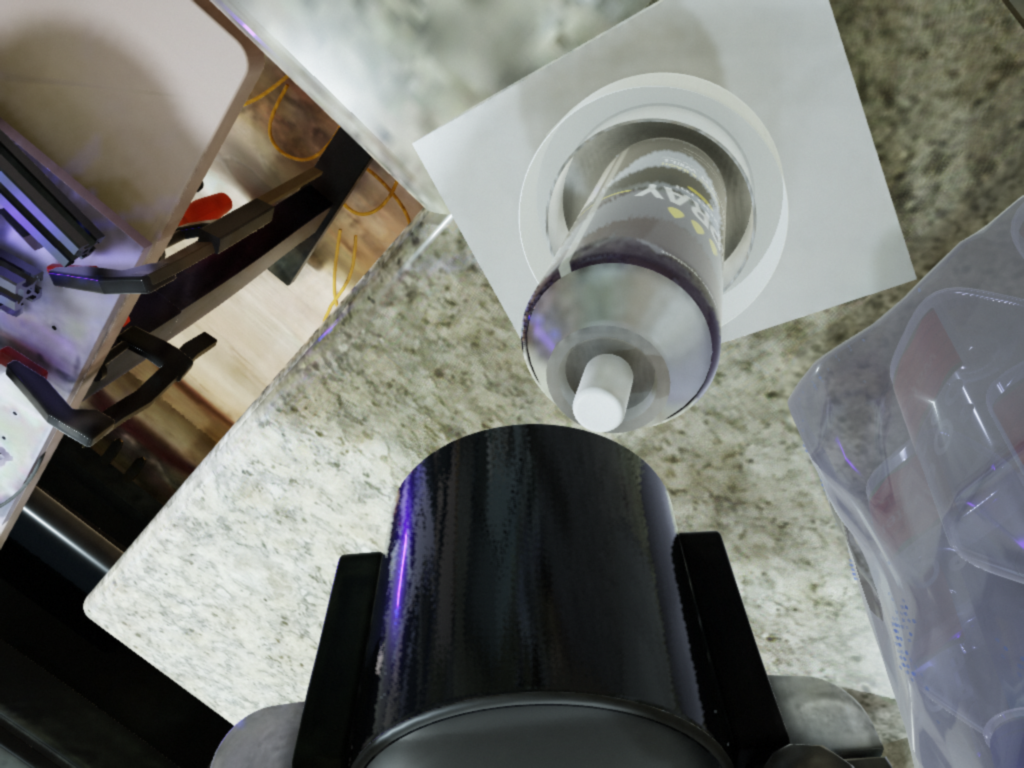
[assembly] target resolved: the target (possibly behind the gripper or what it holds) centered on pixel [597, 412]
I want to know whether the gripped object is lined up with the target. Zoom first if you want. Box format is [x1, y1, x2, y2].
[260, 330, 690, 760]
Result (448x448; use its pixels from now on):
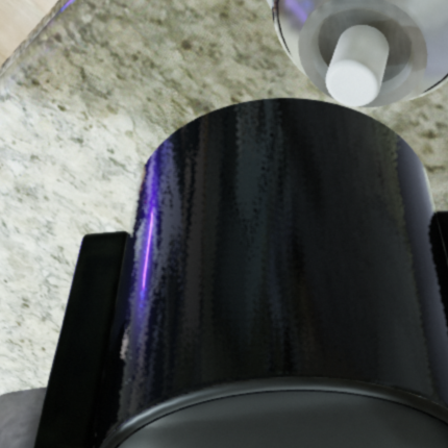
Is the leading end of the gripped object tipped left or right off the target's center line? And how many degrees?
16° left
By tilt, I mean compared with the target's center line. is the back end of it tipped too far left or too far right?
right
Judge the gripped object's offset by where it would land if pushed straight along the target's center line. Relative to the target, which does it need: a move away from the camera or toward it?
toward
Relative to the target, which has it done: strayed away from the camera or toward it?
away
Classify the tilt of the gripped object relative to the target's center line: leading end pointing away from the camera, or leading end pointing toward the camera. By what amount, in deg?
1° toward
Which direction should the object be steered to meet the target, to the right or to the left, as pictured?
It should be steered to the right.
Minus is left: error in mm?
-5.3 mm
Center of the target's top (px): (351, 86)
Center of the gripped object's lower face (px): (282, 211)
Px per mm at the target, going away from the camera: 3.8
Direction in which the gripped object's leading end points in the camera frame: [0.00, -0.59, 0.81]
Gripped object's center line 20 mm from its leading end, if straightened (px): (252, 298)
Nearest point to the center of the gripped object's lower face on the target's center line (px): (315, 206)
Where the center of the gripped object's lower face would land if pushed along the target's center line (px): (324, 91)
